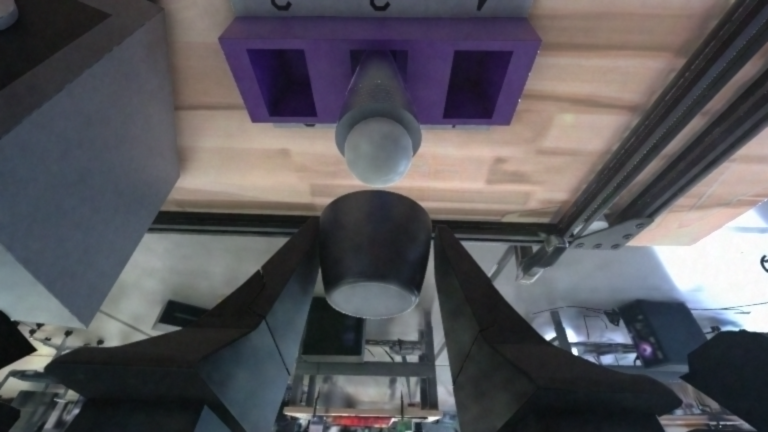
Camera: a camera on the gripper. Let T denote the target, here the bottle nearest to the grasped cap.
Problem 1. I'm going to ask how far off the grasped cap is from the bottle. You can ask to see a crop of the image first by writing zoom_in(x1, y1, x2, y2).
zoom_in(300, 110, 510, 320)
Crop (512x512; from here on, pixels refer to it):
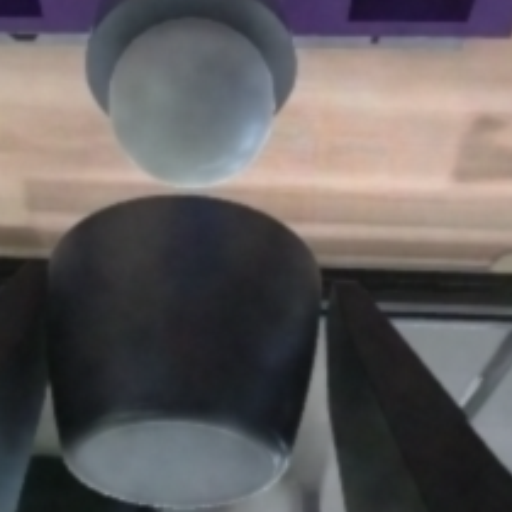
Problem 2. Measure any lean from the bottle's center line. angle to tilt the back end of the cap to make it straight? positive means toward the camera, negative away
-3°
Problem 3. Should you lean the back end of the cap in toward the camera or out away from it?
away
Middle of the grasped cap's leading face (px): (184, 289)
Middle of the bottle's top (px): (189, 163)
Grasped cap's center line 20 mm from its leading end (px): (178, 396)
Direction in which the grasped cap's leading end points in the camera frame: [0.03, -0.76, 0.65]
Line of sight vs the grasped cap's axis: 52°
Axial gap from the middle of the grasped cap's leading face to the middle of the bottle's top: 29 mm
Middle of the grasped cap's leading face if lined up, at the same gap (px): (183, 289)
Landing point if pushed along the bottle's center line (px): (190, 164)
